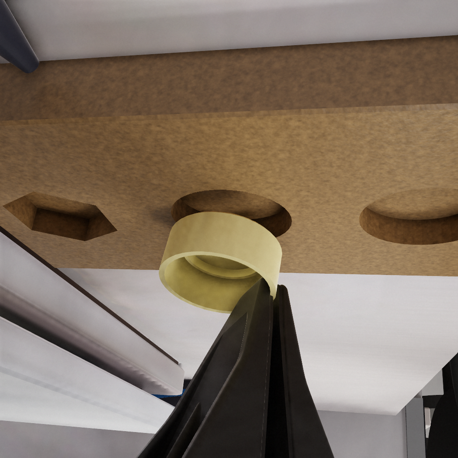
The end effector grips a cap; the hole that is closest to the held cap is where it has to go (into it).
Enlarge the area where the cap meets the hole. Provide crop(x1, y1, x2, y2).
crop(120, 140, 330, 350)
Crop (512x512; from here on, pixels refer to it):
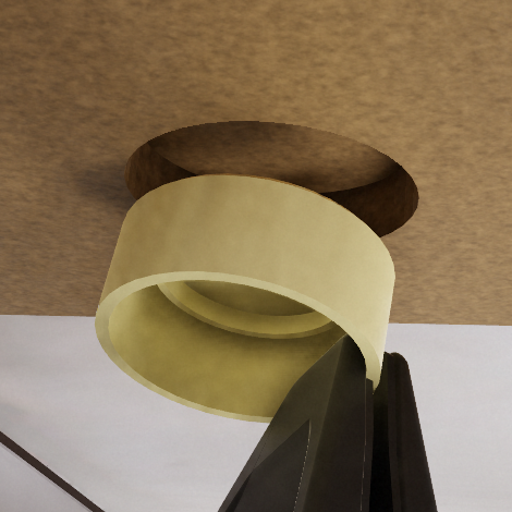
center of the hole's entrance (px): [270, 192]
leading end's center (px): [258, 254]
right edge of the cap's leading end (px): [395, 279]
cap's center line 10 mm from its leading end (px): [241, 329]
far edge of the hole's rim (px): [265, 249]
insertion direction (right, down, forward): [0.09, -0.91, 0.41]
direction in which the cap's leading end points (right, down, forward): [0.18, -0.80, 0.57]
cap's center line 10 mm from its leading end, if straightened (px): [250, 338]
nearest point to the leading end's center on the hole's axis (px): [265, 242]
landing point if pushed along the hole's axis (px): [263, 204]

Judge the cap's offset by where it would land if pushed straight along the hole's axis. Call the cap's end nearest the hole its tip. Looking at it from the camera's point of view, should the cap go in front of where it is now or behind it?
front

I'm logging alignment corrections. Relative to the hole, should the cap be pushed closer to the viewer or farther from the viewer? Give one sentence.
It should be pushed closer to the viewer.

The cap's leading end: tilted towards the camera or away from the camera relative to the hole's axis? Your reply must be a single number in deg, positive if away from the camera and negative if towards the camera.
10.8

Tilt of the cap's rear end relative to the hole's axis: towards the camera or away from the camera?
towards

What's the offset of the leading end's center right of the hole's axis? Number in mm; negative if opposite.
-0.7

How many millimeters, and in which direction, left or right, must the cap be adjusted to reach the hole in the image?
0.7 mm, right
